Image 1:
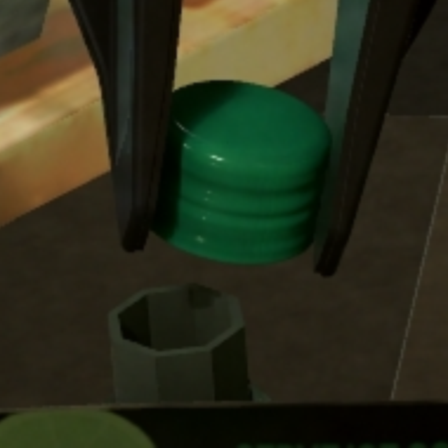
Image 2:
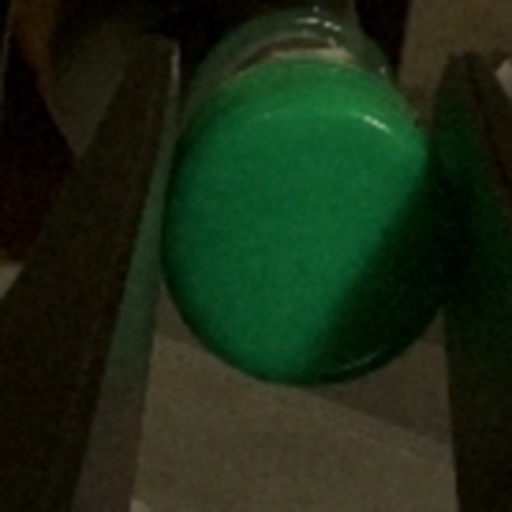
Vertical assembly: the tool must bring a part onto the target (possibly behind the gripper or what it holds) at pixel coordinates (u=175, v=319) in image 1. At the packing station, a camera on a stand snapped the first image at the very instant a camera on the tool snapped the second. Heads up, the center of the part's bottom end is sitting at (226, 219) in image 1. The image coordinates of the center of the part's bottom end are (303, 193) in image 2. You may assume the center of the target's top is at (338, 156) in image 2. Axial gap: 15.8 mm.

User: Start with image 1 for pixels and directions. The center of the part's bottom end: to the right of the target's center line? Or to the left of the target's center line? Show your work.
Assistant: Leading end at (226, 219), target at (175, 319)
Gap along the axis ≈ 15.8 mm
Pushed straight on, it lands at (233, 315)
Its miss has a component of 58.1 px to the right
Scale that way ≈ 7.0 px/mm
Offset = 58.1 / 7.0 = 8.3 mm
So: right
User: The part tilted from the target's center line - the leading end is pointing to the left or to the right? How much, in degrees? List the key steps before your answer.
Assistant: Leading end at (226, 219)
10 mm back along its center line: (238, 158)
If it were straight, that would be at (221, 158)
The difference has a component of 16.8 px to the right
At about 7.13 px/mm, that's 16.8 / 7.13 = 2.4 mm
Its rear end leans asin(2.4 / 10) = 14° that way, so its leading end points to the left
So: 14 deg left
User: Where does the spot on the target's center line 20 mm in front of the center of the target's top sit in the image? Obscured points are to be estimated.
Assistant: (165, 198)
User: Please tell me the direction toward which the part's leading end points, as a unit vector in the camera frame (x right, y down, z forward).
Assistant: [-0.17, 0.88, 0.45]
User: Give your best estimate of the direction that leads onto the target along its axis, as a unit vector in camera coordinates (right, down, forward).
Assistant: [0.06, 0.87, 0.48]
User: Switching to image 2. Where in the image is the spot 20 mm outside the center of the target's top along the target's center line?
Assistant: (401, 204)
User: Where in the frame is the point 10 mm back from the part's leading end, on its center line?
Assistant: (307, 222)
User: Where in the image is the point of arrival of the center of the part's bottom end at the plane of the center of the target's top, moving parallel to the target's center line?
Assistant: (262, 155)
